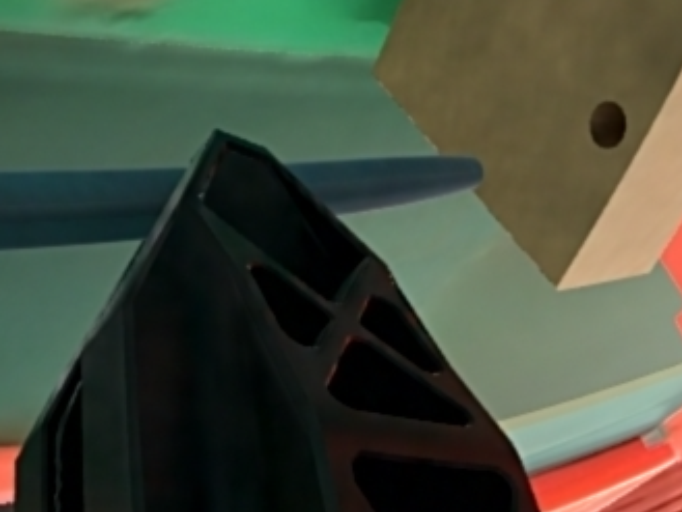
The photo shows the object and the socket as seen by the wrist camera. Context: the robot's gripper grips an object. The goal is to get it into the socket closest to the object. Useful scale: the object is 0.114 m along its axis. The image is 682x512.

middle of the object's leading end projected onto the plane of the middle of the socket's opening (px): (612,165)
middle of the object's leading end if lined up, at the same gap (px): (467,125)
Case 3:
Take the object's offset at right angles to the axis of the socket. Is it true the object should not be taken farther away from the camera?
No
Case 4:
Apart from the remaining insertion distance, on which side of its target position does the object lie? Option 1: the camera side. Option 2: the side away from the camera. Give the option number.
1
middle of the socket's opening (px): (607,124)
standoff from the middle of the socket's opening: 32.6 mm
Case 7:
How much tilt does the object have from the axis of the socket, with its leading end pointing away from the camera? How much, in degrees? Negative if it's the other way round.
20
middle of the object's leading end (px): (471,172)
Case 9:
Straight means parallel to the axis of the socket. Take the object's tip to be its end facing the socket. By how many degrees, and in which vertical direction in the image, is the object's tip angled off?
2° up
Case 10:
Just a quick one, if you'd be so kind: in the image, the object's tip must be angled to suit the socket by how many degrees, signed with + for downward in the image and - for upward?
+2°
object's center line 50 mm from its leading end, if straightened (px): (151,172)
